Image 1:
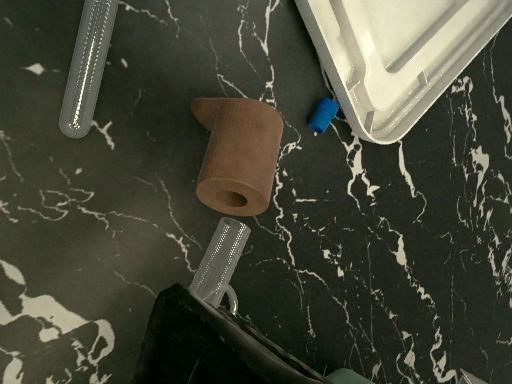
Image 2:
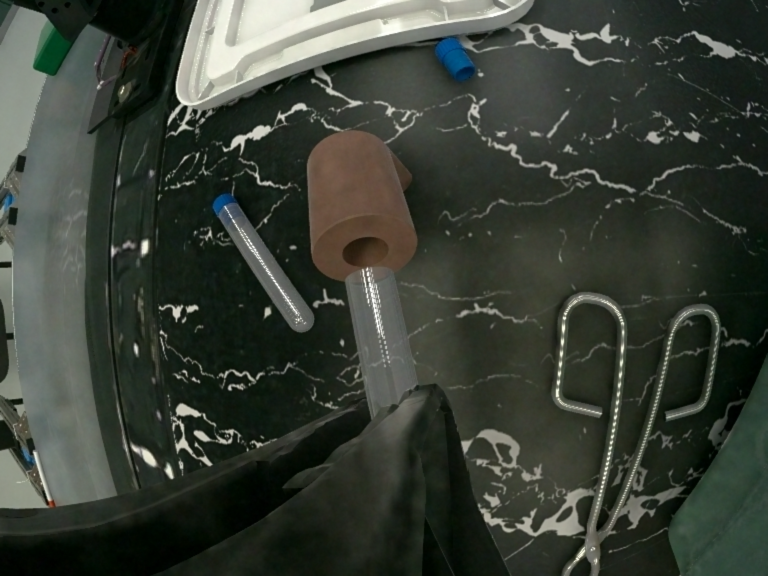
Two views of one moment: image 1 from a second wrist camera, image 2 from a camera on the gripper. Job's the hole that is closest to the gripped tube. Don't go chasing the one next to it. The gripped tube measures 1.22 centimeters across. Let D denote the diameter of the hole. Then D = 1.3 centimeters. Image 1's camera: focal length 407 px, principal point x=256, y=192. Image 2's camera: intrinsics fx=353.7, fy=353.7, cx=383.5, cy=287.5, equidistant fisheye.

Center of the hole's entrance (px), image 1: x=231, y=199
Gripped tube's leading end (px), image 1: x=235, y=225
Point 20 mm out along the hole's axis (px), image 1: x=220, y=245
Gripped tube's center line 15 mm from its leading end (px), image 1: x=219, y=261
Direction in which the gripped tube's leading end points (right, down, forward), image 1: [0.37, -0.85, 0.37]
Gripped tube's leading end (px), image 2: x=369, y=277
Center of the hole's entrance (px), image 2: x=365, y=252
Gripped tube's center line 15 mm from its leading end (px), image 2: x=381, y=335
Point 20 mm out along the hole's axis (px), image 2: x=377, y=315
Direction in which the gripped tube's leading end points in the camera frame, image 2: [-0.20, -0.92, 0.33]
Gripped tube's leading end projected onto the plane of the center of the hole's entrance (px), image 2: x=362, y=242
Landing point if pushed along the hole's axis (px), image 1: x=241, y=198
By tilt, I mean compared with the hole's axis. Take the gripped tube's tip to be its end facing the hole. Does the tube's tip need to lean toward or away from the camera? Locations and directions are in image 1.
It needs to lean away from the camera.
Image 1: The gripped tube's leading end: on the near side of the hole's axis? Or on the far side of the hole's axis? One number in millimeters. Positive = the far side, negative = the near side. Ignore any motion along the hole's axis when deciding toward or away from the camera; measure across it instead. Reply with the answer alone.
-2.3
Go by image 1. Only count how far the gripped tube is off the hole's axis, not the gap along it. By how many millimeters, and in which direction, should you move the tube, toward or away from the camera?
2.3 mm away from the camera
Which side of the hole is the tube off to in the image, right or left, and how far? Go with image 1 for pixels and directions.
Right, 3.9 mm
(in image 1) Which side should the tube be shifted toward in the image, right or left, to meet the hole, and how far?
Left, 3.9 mm
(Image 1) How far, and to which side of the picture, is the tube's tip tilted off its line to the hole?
10.8° to the right
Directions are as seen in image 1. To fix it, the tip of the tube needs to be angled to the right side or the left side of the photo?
It needs to be angled to the left side.
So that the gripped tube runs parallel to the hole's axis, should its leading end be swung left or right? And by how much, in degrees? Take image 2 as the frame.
Right, 0.7°
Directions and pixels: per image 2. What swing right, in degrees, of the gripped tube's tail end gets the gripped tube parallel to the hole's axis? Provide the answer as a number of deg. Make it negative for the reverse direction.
-0.7
